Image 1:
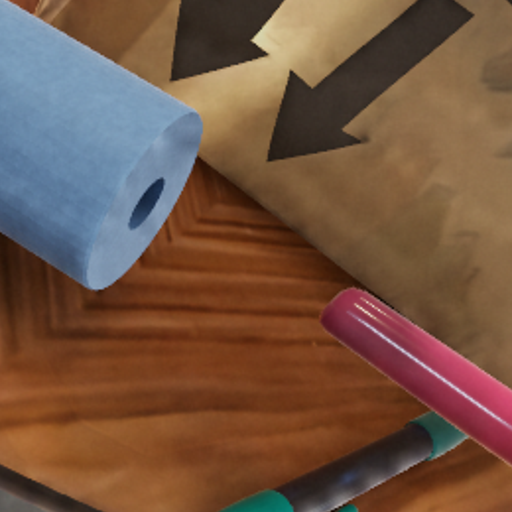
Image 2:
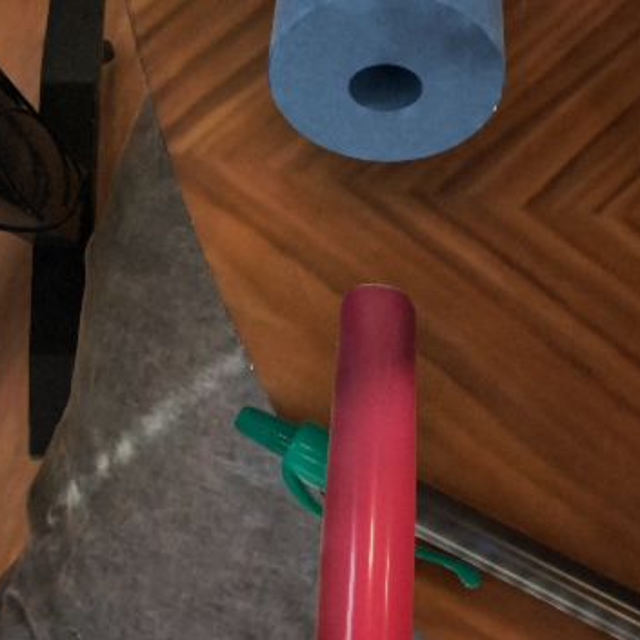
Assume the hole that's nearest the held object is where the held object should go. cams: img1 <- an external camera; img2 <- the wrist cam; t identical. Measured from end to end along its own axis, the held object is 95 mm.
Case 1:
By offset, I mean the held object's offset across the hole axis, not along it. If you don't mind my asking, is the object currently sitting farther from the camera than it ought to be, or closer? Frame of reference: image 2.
closer
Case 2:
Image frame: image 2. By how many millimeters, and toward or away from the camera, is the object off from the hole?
2.3 mm toward the camera.
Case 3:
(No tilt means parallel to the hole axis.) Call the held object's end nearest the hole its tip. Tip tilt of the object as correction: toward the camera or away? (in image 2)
As correction, the tip should be tilted 4.7° away from the camera.
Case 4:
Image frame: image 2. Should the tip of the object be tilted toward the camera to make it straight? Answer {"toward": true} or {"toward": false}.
{"toward": false}
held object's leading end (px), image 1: (328, 301)
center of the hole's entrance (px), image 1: (146, 204)
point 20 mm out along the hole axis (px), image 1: (246, 265)
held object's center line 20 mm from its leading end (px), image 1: (432, 375)
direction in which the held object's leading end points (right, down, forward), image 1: [-0.80, -0.59, 0.12]
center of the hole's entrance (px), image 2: (385, 88)
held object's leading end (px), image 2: (378, 287)
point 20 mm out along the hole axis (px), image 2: (380, 200)
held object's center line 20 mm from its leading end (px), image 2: (370, 445)
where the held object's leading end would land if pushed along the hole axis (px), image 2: (387, 77)
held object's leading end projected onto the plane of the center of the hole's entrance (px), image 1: (150, 193)
